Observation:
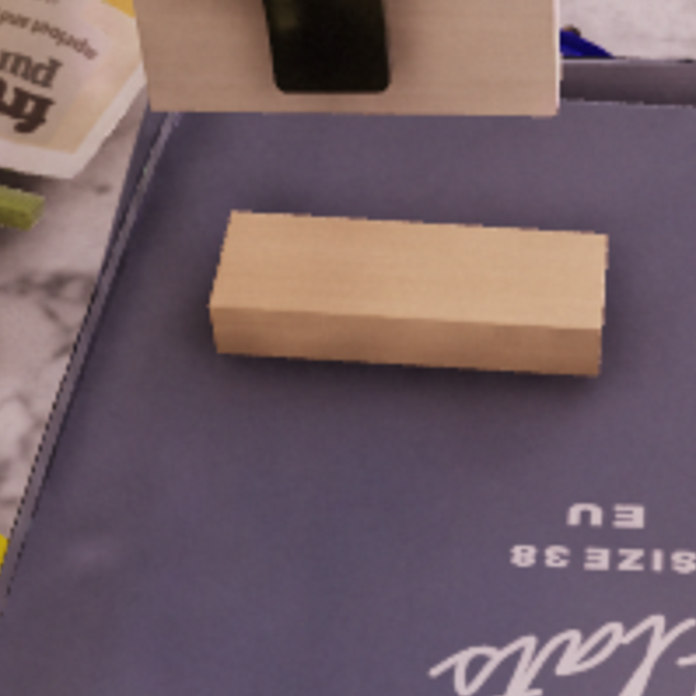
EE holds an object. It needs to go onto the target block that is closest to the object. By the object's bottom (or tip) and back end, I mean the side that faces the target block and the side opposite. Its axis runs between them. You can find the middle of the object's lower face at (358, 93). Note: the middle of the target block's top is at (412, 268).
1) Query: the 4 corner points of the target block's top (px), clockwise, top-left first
(229, 208), (608, 231), (601, 331), (206, 307)

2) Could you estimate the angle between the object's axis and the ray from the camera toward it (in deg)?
58°

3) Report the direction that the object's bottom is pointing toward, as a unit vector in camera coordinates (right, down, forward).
[0.00, 0.80, 0.60]

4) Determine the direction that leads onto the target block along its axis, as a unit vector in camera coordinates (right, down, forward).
[-0.04, 0.67, 0.74]

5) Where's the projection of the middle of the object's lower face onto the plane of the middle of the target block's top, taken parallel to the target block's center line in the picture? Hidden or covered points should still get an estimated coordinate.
(367, 215)

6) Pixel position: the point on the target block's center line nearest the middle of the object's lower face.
(405, 147)

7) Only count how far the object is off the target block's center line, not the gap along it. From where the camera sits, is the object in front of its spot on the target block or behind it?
behind

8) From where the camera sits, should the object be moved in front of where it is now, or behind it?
in front

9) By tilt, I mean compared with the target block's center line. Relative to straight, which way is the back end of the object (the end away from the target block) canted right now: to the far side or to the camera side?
Far side

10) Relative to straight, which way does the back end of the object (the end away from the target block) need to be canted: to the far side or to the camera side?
Camera side

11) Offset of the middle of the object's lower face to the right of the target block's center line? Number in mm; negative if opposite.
-8.1

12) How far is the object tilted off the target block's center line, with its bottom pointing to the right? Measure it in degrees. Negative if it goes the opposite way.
1
